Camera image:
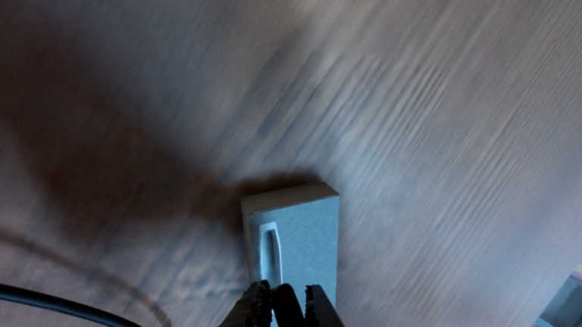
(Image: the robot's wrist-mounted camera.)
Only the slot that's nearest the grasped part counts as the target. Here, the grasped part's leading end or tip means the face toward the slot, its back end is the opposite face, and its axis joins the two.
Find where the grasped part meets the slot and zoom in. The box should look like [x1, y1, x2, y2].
[150, 107, 370, 327]
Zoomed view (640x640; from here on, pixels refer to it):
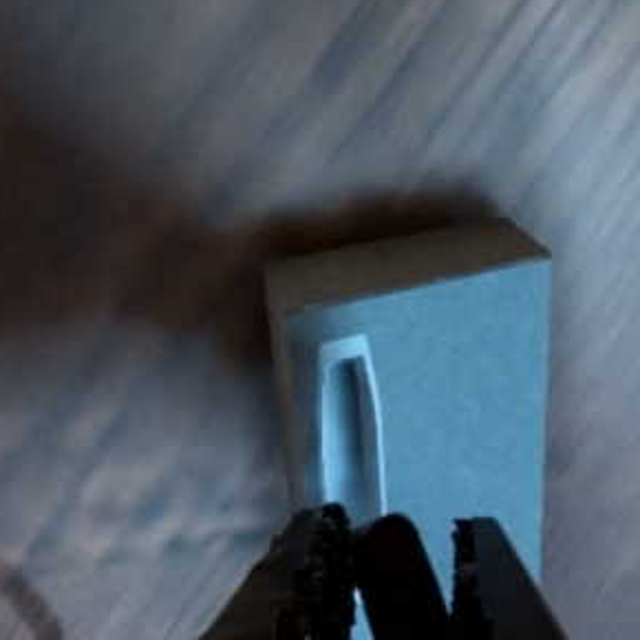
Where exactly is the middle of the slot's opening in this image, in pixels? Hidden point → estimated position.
(353, 481)
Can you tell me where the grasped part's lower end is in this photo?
(378, 542)
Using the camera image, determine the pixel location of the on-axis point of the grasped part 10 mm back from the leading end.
(407, 627)
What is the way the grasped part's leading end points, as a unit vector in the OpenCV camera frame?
[-0.37, -0.64, 0.67]
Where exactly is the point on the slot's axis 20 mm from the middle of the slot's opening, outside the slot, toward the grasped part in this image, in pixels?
(398, 587)
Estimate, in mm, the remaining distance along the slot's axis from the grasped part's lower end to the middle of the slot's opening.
18.7 mm
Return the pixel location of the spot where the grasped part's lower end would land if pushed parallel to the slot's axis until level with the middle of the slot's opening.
(337, 447)
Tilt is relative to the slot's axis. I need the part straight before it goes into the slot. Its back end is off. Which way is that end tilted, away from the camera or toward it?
Away from the camera.
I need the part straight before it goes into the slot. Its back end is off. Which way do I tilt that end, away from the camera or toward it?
Toward the camera.
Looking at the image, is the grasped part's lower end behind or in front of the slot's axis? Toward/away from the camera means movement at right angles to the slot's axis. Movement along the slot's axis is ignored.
in front
